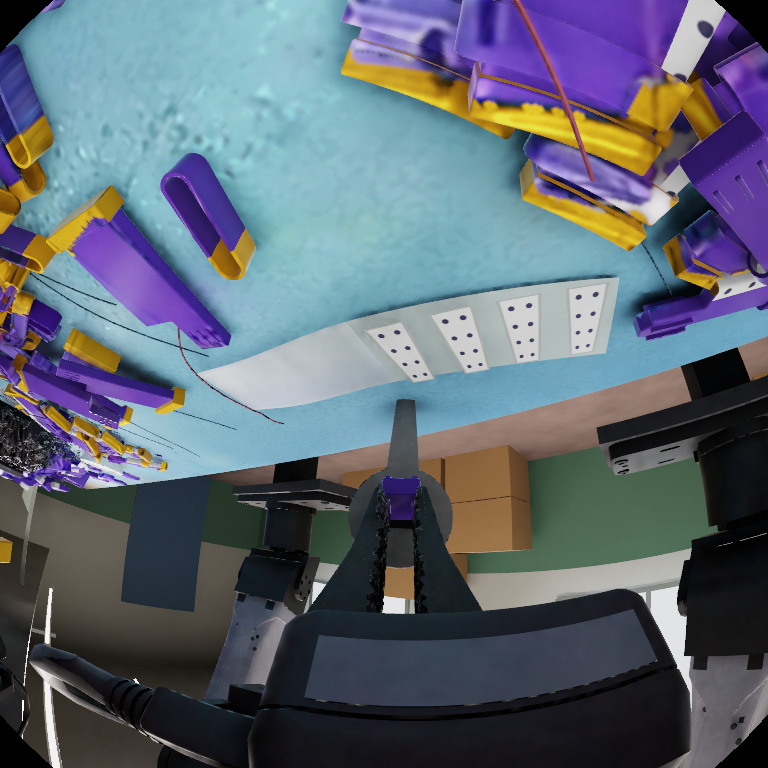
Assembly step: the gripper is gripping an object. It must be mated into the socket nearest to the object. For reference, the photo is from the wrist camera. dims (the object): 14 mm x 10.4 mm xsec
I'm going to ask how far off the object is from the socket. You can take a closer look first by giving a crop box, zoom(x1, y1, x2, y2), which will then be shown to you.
zoom(340, 460, 440, 560)
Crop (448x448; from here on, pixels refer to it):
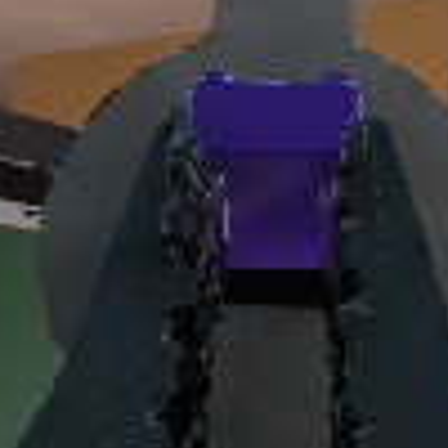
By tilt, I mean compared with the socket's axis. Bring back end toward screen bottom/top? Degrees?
Toward screen bottom, 18°
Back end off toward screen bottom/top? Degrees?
Toward screen top, 18°
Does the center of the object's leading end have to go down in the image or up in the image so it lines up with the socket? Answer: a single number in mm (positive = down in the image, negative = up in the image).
-1
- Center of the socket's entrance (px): (271, 254)
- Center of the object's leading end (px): (275, 236)
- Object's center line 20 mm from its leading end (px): (273, 137)
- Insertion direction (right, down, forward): [0.05, 0.47, 0.88]
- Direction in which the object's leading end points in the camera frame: [0.05, 0.72, 0.69]
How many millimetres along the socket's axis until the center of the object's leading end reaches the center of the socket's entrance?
Unclear from nearly end-on: about 13 to 32 mm. A look from the side would settle it.
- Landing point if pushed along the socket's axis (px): (276, 260)
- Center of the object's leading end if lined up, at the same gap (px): (269, 230)
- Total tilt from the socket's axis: 18°
